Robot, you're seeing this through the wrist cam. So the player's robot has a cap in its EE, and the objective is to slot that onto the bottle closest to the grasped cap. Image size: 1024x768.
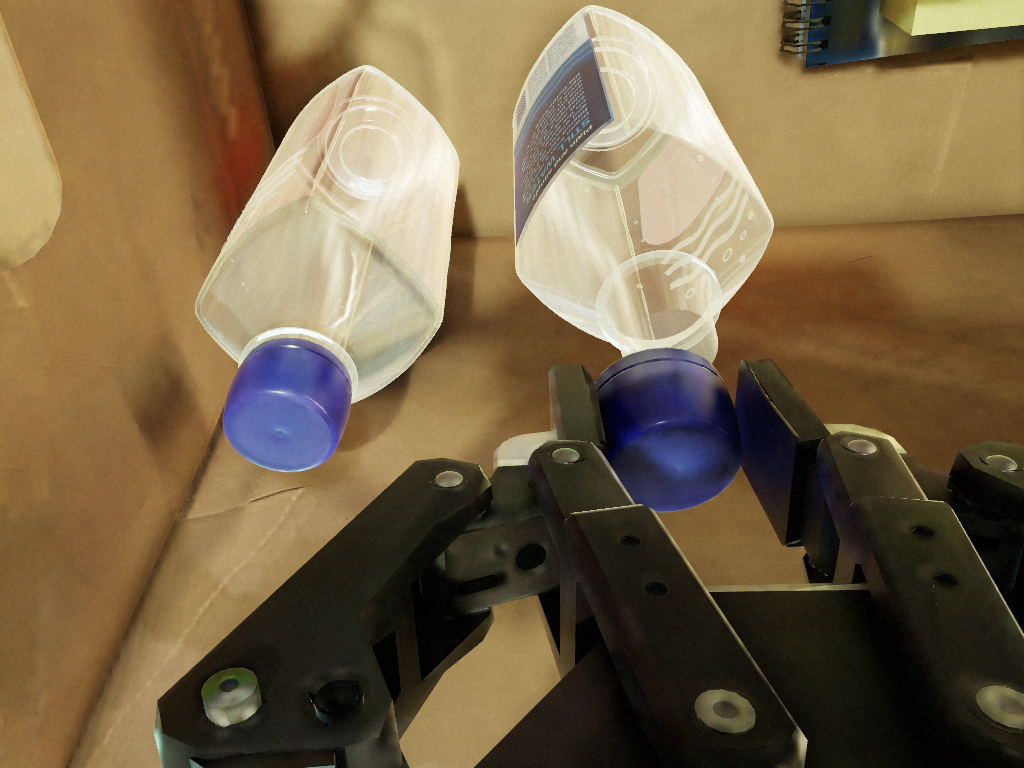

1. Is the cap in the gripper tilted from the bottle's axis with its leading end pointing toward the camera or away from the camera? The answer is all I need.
toward
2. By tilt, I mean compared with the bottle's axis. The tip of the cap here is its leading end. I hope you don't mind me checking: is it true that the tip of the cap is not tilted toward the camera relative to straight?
No
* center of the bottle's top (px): [670, 349]
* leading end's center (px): [654, 397]
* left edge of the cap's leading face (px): [589, 412]
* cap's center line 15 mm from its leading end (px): [665, 446]
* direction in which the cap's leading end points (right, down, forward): [-0.02, -0.67, 0.74]
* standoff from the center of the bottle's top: 17.8 mm
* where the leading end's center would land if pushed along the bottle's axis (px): [644, 349]
